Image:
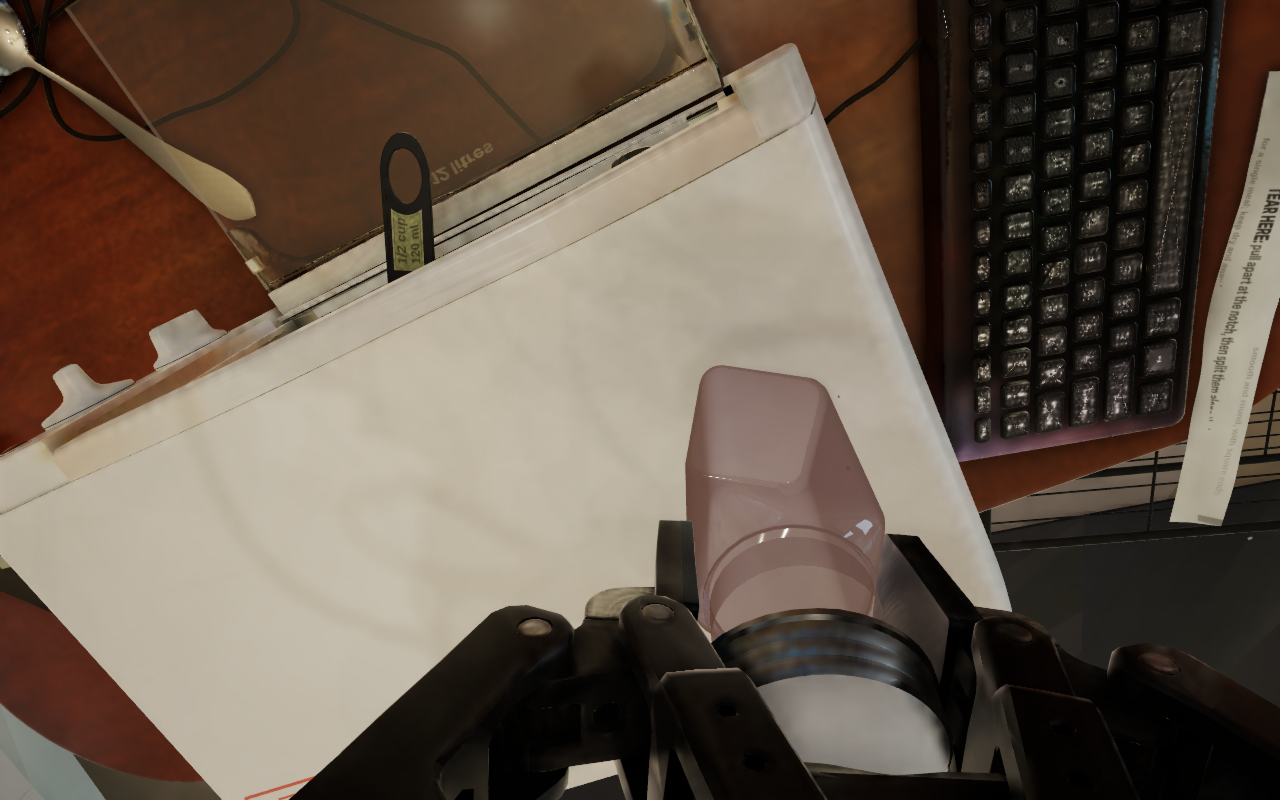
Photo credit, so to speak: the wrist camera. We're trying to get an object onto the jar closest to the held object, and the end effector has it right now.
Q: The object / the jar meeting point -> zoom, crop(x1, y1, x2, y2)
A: crop(510, 220, 1090, 800)
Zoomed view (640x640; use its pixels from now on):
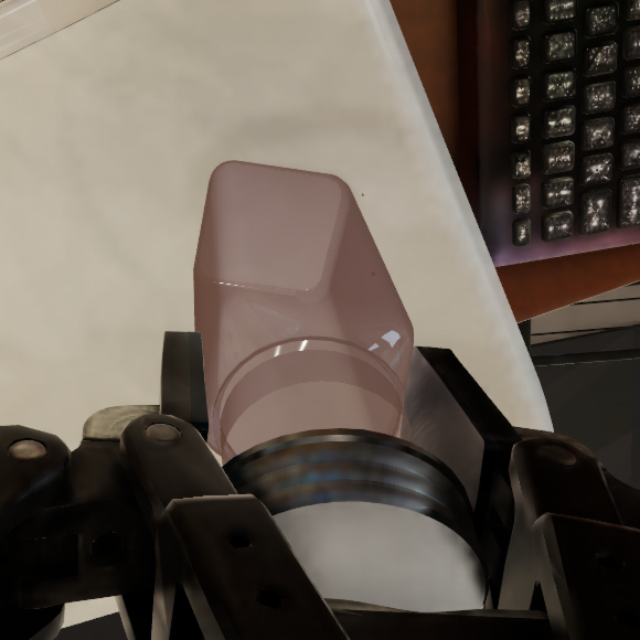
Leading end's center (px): (328, 528)
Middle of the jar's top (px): (319, 463)
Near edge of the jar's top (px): (307, 381)
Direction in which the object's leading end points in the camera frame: [0.06, -0.51, 0.86]
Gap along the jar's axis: 27.8 mm
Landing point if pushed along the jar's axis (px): (311, 419)
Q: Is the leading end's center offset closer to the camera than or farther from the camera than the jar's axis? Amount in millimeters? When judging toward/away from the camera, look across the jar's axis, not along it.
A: Closer, 10.2 mm
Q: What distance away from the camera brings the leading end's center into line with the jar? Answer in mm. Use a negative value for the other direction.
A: +10.2
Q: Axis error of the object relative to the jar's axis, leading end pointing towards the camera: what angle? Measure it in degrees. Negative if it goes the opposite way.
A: +8
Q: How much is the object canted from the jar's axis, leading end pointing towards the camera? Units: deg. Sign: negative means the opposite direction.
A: +8
